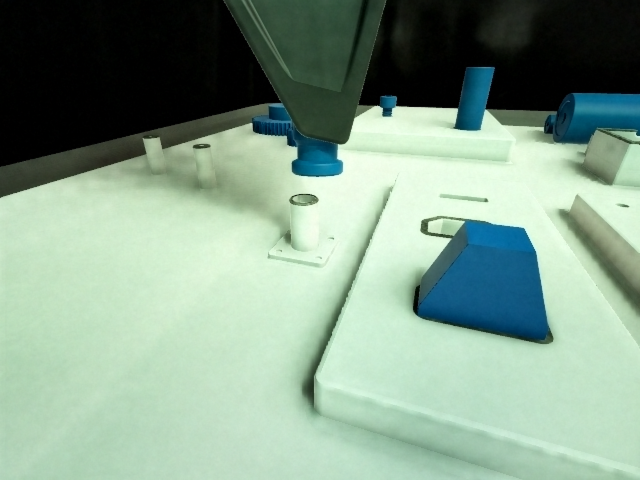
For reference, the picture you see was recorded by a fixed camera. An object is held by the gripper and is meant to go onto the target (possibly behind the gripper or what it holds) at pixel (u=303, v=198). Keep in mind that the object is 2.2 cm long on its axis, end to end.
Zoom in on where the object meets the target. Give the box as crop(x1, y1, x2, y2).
crop(270, 150, 370, 250)
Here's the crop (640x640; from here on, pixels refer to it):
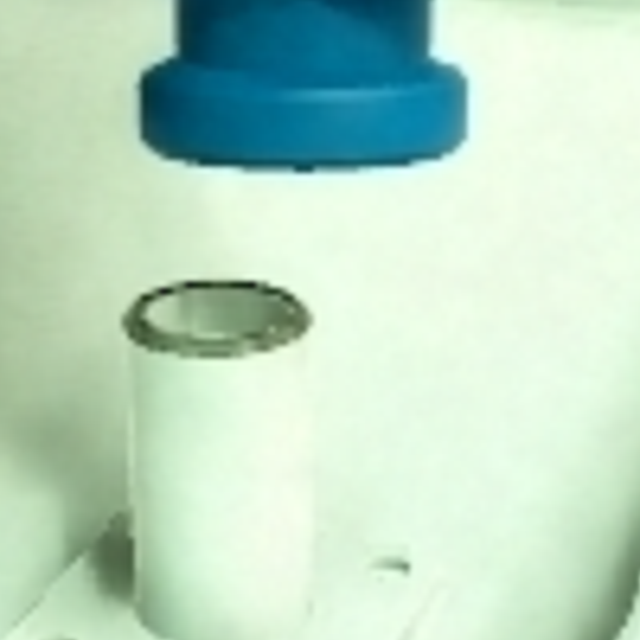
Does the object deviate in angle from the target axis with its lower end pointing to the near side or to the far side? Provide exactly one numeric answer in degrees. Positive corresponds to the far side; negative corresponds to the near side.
-8
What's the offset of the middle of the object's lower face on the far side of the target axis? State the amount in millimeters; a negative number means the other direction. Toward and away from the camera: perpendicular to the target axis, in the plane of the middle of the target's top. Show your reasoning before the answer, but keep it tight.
Lower end at [303, 148], target at [216, 310]
Gap along the axis ≈ 6.6 mm
Pushed straight on, it lands at [303, 291]
Its miss has a component of 17.6 px to the far side
Scale that way ≈ 7.93 px/mm
Offset = 17.6 / 7.93 = 2.2 mm
=> 2.2
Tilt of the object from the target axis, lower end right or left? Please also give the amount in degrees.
left, 1°
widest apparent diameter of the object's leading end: 329 px
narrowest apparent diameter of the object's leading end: 53 px
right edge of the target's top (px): [312, 309]
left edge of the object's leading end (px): [135, 147]
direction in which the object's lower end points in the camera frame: [-0.01, 0.94, 0.35]
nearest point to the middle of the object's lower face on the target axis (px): [213, 164]
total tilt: 8°
